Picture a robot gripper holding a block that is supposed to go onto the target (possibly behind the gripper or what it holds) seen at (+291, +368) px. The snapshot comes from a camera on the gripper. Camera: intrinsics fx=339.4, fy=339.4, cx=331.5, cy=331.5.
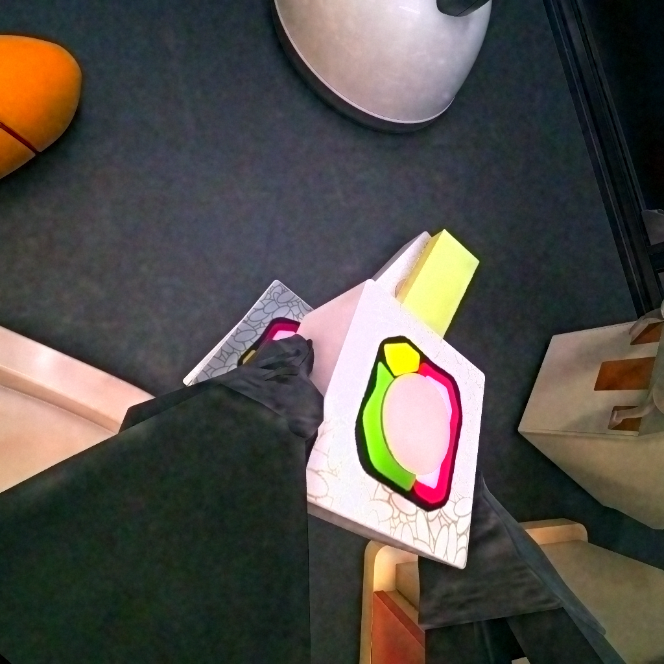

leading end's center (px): (336, 423)
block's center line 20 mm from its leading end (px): (401, 418)
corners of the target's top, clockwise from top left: (276, 276), (373, 356), (307, 465), (188, 382)
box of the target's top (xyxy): [188, 276, 373, 465]
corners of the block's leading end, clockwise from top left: (303, 314), (407, 388), (372, 540), (227, 479)
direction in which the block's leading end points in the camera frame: [-0.58, 0.26, 0.77]
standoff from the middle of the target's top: 19.0 mm
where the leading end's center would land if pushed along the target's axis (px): (310, 417)

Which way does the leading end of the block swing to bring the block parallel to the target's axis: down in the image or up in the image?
up

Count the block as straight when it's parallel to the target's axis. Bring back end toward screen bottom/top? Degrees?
Toward screen bottom, 7°

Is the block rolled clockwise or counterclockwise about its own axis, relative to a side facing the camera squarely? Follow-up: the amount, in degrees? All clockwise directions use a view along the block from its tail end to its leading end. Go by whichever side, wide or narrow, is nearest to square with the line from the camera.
clockwise, 28 deg

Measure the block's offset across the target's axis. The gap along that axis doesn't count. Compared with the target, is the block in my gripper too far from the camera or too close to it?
It's too far from the camera.

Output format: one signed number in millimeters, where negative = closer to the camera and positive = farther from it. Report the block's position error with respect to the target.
5.8

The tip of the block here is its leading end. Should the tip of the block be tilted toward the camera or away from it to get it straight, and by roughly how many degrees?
Away from the camera, 13°

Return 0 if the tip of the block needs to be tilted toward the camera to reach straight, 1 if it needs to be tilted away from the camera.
1

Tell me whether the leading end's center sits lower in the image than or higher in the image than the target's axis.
lower

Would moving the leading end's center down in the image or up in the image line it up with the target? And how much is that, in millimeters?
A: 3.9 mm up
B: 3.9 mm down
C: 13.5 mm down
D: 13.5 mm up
D

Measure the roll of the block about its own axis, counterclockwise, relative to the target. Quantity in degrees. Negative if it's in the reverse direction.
8
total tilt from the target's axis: 15 deg
